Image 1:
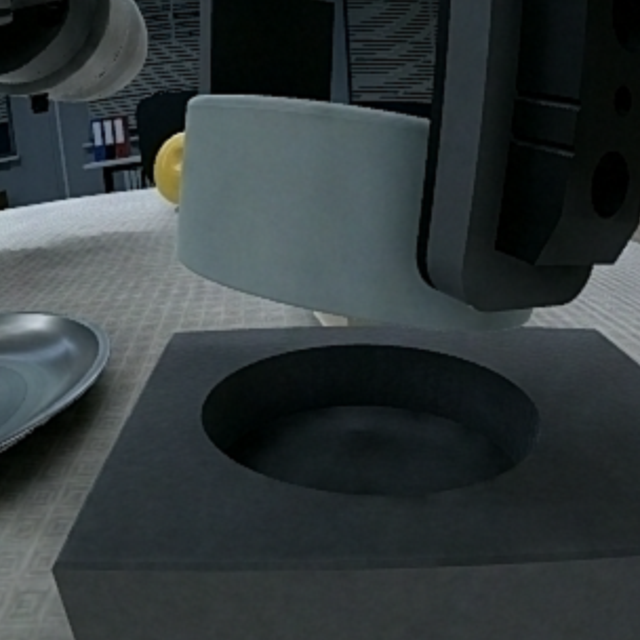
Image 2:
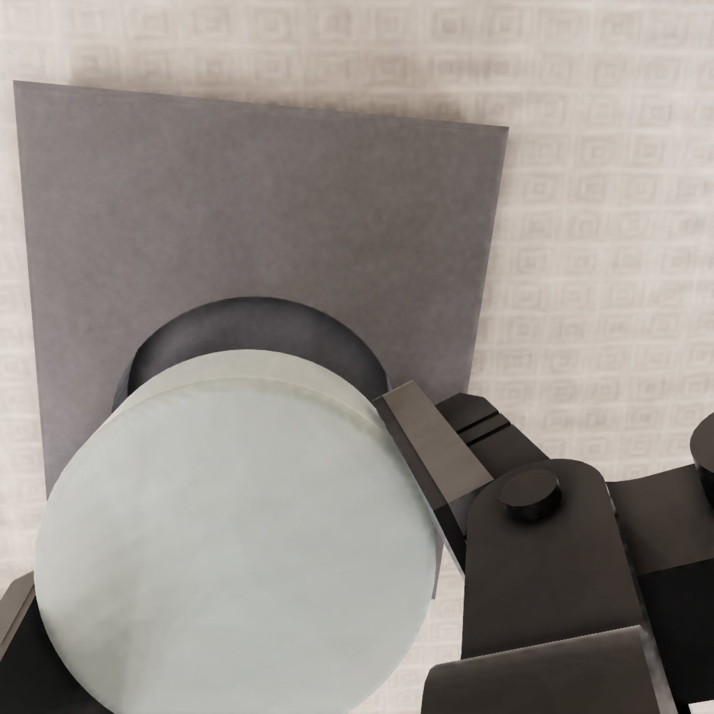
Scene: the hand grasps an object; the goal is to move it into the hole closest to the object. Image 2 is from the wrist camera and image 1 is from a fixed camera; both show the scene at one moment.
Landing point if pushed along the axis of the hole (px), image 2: (255, 445)
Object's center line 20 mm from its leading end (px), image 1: (376, 134)
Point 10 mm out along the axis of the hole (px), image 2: (255, 459)
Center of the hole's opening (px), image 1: (371, 401)
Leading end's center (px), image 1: (355, 270)
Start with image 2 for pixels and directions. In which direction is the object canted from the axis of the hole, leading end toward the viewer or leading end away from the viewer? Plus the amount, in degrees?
Away, 10°
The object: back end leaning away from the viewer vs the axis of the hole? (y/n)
No
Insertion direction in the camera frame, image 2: [-0.10, -0.35, 0.93]
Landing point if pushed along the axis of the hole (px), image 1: (355, 400)
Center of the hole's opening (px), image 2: (257, 433)
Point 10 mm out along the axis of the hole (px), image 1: (372, 341)
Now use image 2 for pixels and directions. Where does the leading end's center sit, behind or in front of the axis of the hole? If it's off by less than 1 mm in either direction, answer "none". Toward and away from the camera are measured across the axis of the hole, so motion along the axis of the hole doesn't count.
Behind
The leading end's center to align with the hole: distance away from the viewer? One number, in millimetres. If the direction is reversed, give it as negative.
-3
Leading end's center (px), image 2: (249, 506)
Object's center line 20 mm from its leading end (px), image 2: (242, 567)
